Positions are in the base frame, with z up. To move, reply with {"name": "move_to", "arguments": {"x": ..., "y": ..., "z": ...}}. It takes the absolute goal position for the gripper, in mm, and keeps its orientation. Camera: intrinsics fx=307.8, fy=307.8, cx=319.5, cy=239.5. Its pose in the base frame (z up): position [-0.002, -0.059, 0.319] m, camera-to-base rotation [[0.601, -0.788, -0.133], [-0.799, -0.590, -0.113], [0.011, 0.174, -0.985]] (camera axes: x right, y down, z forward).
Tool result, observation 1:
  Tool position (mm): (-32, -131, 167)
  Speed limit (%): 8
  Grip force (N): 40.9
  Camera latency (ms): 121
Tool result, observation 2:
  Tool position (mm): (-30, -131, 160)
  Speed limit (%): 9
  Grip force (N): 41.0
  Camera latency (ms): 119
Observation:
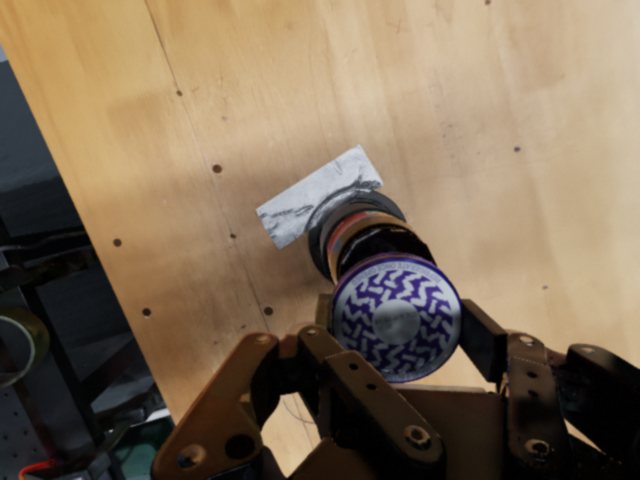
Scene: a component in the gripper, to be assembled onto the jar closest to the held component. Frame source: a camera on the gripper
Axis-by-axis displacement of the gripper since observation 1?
(2, 0, -7)

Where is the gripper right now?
(-30, -131, 160)

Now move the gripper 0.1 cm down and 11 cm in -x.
{"name": "move_to", "arguments": {"x": -140, "y": -131, "z": 159}}

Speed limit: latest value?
9%
